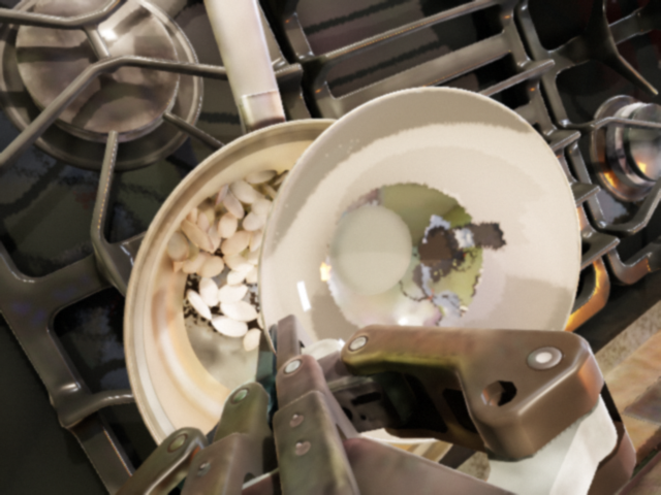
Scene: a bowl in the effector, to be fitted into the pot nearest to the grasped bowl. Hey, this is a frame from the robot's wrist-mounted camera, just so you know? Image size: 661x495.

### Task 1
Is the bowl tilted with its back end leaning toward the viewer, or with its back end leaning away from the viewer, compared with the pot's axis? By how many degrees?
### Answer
3° toward
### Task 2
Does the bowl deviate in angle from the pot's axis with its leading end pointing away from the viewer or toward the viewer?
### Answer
away
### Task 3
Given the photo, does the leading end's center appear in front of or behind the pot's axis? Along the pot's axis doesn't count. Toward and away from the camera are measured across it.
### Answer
behind
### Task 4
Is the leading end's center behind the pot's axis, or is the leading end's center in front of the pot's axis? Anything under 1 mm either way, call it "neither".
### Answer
behind
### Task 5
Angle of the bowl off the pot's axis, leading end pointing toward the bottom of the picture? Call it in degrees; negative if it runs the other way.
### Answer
-9
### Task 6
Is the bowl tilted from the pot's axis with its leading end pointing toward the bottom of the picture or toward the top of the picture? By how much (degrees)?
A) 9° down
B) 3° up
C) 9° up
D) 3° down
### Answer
C
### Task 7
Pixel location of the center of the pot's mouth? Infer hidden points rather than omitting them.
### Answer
(340, 316)
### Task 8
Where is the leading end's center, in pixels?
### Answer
(370, 250)
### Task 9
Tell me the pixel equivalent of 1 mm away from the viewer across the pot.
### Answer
2.0
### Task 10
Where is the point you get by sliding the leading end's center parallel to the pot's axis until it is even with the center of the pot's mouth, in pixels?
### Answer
(364, 250)
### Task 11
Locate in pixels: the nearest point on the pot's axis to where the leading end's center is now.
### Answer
(345, 318)
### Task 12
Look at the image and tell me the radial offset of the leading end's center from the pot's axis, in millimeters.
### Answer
32
